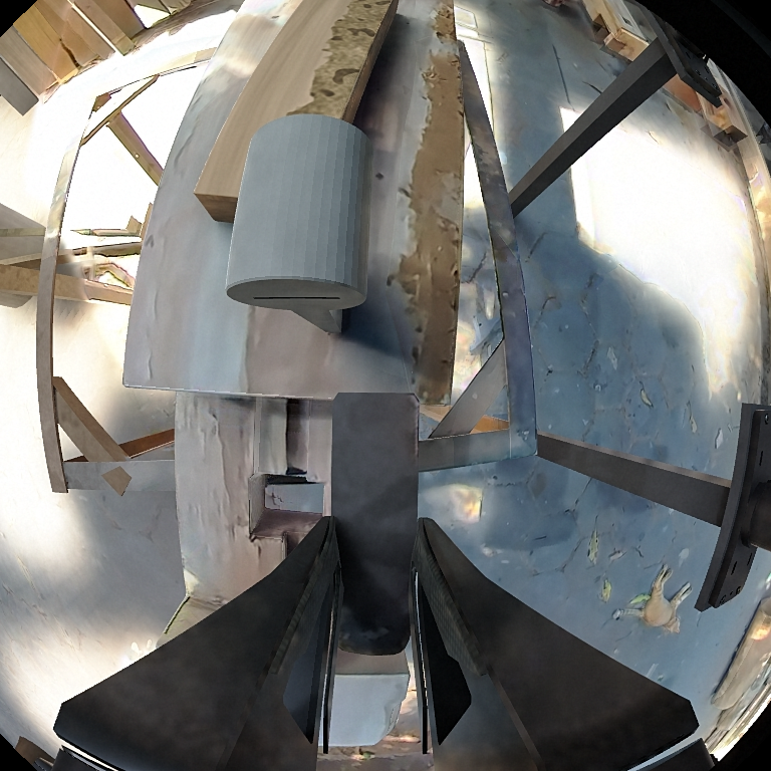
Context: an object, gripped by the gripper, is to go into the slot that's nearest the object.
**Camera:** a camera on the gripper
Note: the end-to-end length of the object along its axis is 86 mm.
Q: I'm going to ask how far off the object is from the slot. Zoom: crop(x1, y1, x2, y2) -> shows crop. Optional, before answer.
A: crop(90, 240, 560, 710)
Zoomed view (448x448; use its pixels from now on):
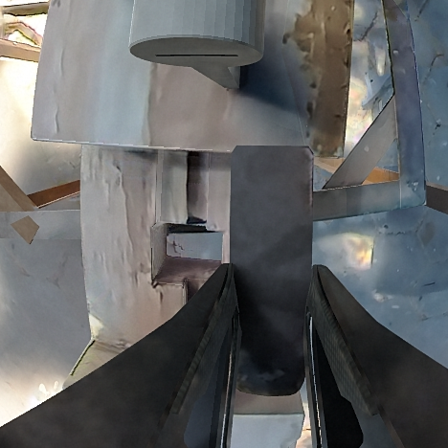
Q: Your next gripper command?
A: Move the object 22.5 mm to the left and 4.6 mm away from the viewer. Then slide it straight in.
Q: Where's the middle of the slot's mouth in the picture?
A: (195, 55)
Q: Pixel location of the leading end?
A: (272, 145)
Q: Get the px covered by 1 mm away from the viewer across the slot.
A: 0.8
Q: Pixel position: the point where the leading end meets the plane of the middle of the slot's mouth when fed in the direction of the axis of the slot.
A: (275, 55)
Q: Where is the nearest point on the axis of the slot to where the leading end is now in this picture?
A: (191, 142)
